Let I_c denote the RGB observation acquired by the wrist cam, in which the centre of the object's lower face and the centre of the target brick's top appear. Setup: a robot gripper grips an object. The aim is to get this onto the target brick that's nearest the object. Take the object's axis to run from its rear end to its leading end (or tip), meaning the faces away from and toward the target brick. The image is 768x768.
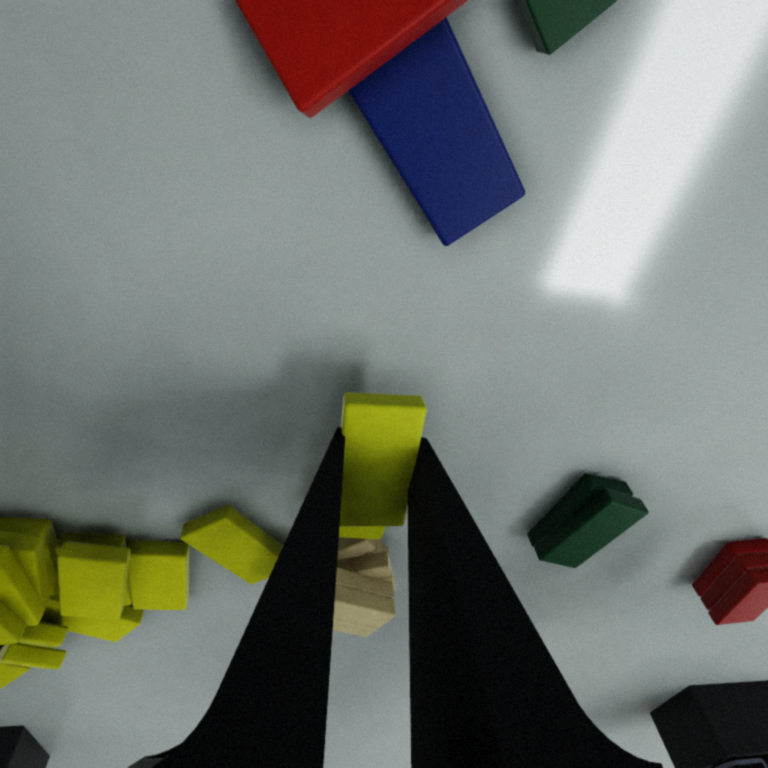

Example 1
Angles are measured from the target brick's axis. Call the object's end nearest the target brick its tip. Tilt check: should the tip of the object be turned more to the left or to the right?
right
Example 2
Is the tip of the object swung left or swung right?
It's swung left.
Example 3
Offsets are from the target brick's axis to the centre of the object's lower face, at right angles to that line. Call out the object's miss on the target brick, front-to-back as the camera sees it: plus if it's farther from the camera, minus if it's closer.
-29.0 mm
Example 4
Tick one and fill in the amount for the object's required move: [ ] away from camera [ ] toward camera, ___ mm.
Away from camera, 29.0 mm
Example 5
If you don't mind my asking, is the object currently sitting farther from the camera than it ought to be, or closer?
closer
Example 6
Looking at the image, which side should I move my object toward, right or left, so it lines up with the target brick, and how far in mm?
Left, 4.0 mm
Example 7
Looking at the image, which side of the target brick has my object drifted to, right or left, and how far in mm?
Right, 4.0 mm
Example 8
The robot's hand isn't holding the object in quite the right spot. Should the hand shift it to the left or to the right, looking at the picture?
It should shift it to the left.
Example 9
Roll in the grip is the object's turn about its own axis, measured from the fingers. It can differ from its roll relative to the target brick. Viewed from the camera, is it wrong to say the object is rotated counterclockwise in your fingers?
No
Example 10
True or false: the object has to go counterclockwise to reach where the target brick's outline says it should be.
False.
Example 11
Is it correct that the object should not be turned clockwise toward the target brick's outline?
No
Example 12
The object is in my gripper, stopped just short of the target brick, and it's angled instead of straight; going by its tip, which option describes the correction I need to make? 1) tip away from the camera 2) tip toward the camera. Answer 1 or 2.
2
